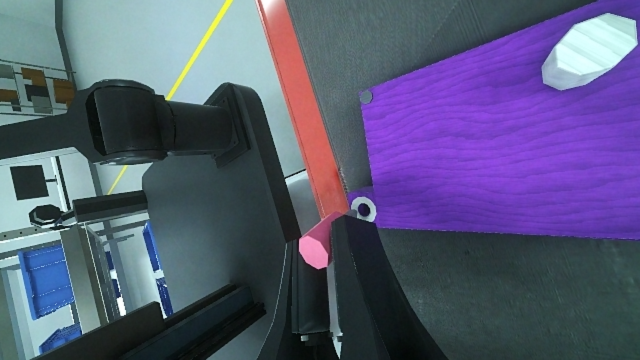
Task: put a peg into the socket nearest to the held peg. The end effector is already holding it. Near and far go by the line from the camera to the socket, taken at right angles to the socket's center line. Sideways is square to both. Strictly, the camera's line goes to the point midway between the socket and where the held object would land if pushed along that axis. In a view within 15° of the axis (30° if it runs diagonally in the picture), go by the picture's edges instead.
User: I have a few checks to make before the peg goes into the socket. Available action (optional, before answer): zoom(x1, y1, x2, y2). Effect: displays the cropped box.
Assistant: zoom(310, 150, 410, 250)
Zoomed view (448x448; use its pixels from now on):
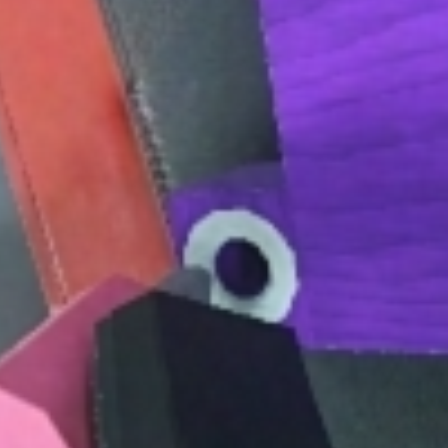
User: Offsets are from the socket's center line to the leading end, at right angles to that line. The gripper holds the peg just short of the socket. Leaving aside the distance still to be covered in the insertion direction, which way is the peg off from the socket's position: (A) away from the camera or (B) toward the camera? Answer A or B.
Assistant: A
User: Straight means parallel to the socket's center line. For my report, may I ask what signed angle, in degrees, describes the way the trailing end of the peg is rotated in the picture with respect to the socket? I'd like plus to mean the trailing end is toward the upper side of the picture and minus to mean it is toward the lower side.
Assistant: -10°
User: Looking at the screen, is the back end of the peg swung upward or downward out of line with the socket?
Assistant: downward
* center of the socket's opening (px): [238, 270]
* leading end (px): [201, 277]
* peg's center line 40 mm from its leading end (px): [58, 415]
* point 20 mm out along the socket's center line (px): [171, 305]
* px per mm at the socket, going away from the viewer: 5.6
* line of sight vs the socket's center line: 31°
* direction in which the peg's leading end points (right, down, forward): [0.56, -0.32, 0.76]
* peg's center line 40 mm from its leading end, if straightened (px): [42, 358]
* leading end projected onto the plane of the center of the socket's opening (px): [212, 271]
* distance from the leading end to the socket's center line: 5 mm
